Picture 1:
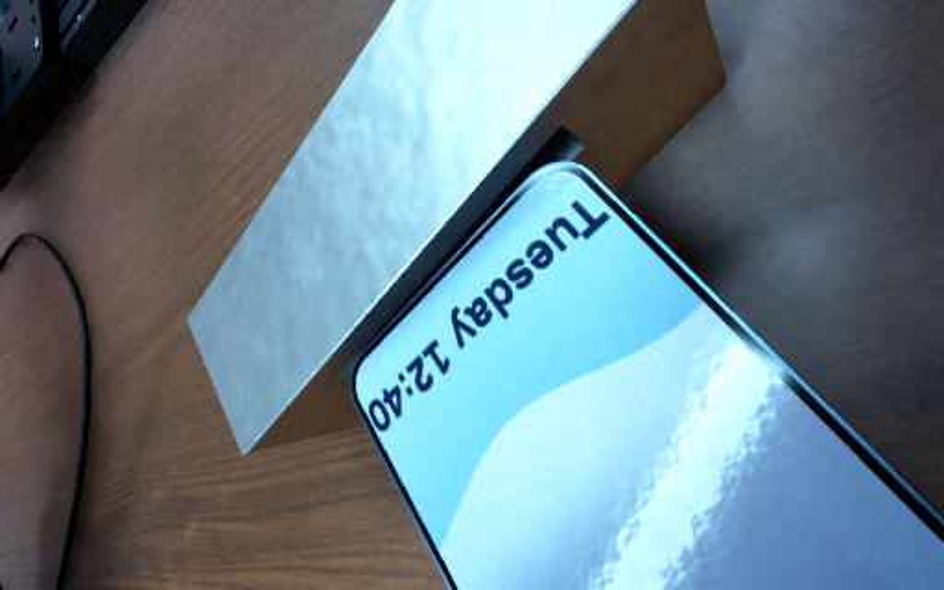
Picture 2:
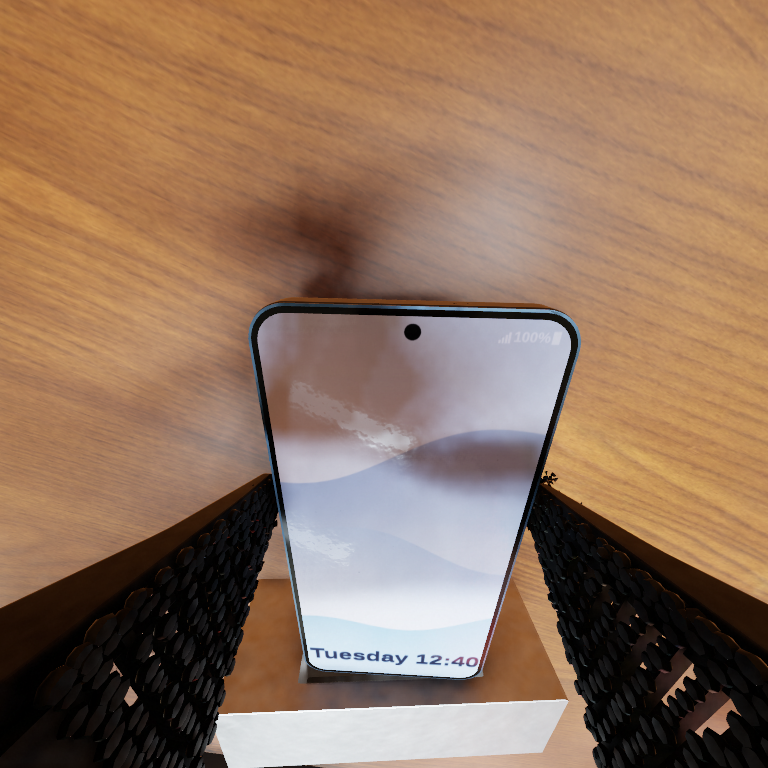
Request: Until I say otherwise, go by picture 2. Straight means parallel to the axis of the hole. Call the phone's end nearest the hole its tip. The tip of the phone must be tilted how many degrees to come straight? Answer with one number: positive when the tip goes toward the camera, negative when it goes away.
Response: +2.4°
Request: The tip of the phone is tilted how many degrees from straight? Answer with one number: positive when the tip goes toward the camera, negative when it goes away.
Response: -2.4°
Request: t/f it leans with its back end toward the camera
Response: true
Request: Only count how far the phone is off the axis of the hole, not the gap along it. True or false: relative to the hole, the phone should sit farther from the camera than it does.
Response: True
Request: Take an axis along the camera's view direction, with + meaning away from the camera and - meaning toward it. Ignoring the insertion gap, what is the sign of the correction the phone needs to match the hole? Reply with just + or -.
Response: +
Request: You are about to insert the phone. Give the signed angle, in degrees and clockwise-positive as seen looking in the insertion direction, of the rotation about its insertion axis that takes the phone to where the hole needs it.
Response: -4.7°
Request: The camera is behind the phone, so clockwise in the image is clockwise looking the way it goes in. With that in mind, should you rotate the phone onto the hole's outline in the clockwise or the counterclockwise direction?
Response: Rotate it in the counterclockwise direction.
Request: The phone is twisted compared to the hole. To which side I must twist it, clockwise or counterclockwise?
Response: Counterclockwise
